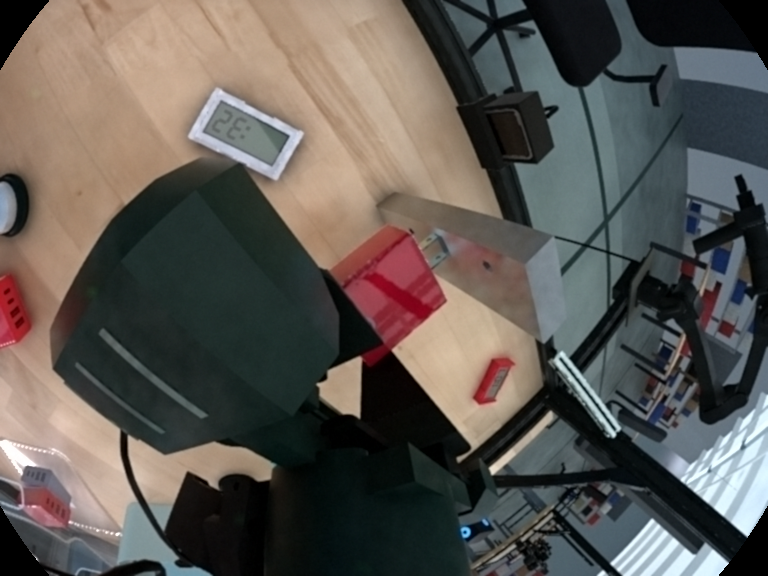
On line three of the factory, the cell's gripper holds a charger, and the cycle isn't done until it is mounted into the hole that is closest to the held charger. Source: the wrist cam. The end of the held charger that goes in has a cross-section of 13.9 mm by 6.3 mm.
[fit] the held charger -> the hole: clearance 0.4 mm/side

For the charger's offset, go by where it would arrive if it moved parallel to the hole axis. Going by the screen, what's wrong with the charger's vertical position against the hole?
It's high

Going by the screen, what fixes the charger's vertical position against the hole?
Bring it lower

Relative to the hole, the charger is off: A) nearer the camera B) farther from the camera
B
